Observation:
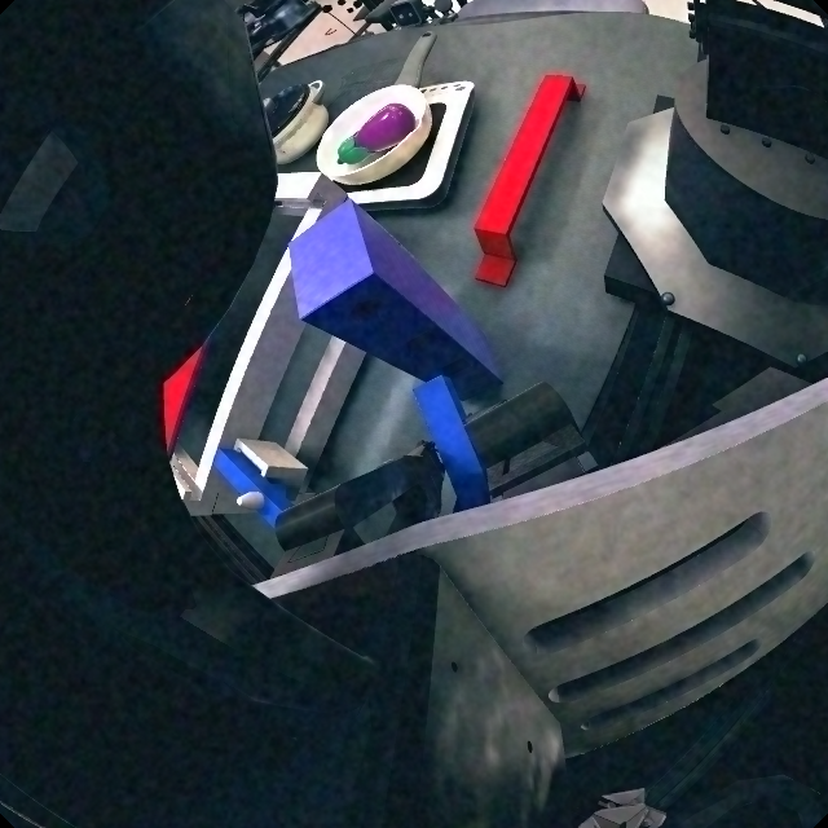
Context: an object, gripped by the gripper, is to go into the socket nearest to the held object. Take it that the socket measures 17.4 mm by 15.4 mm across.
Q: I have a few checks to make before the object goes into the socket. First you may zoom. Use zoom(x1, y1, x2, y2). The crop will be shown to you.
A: zoom(330, 300, 580, 550)
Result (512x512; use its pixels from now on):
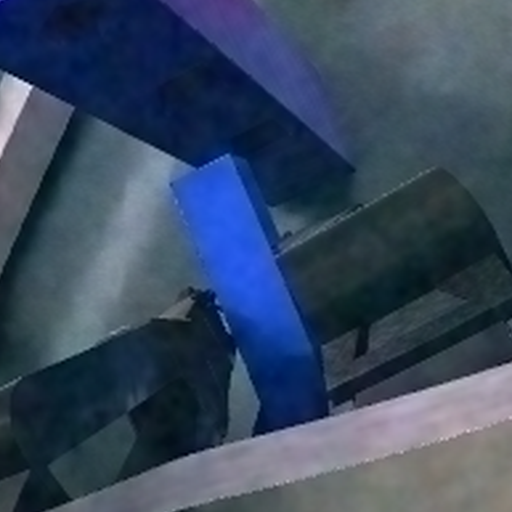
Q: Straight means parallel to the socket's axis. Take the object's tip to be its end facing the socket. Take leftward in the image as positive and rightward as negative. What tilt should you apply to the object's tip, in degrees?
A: -5°
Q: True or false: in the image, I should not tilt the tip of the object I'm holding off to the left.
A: True
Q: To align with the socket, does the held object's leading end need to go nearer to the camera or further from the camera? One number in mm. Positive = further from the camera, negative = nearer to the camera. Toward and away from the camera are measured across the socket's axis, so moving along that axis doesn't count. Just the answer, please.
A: 10.4
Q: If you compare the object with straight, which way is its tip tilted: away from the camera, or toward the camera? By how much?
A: Toward the camera, 9 degrees
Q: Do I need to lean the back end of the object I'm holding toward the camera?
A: Yes.
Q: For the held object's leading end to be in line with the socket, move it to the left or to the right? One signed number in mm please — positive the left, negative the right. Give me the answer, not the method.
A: -0.2
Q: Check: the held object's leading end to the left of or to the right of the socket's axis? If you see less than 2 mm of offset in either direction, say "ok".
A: ok
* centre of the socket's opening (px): [183, 92]
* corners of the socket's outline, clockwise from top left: [134, 98], [202, 63], [230, 86], [166, 117]
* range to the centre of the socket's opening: 18.5 cm
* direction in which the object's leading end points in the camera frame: [-0.38, -0.91, 0.16]
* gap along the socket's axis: 24.0 mm
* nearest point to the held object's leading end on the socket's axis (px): [214, 186]
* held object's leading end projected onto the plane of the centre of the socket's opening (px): [175, 71]
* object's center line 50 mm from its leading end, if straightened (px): [283, 407]
